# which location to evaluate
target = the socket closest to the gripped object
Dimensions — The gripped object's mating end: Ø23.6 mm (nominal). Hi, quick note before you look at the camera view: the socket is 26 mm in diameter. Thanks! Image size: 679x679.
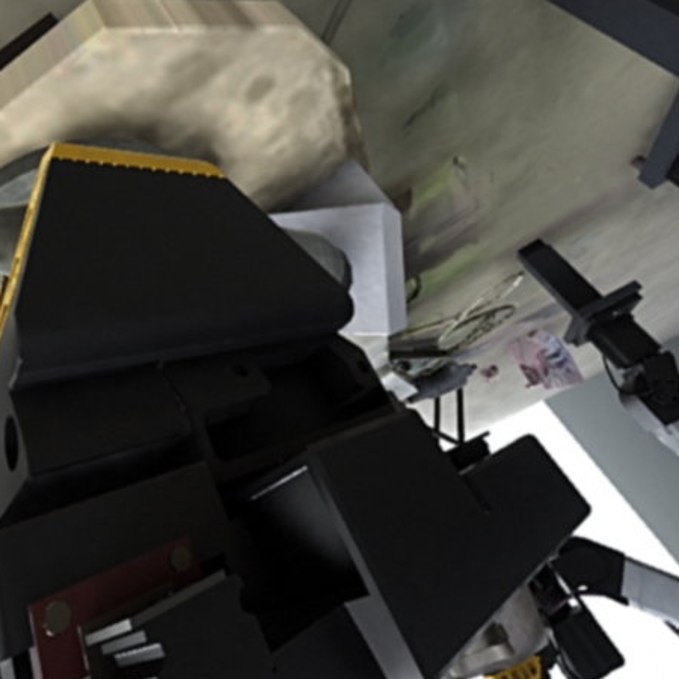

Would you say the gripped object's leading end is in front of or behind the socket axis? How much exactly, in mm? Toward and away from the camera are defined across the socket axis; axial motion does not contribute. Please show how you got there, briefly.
Leading end at [323, 267], socket at [315, 276]
Gap along the axis ≈ 6.9 mm
Pushed straight in, it lands at [329, 268]
Its miss has a component of 13.5 px toward the viewer
Scale that way ≈ 2.74 px/mm
Offset = 13.5 / 2.74 = 4.9 mm
So: in front, 4.9 mm

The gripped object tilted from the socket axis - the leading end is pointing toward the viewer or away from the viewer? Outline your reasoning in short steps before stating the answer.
Leading end at [323, 267]
10 mm back along its center line: [302, 266]
If it were straight, that would be at [313, 267]
The difference has a component of 11.9 px away from the viewer
At about 2.93 px/mm, that's 11.9 / 2.93 = 4.1 mm
Its back end leans asin(4.1 / 10) = 24° that way, so its leading end points toward the viewer
So: toward

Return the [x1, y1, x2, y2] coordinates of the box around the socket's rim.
[281, 239, 352, 312]

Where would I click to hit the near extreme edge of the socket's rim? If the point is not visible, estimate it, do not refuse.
[353, 277]
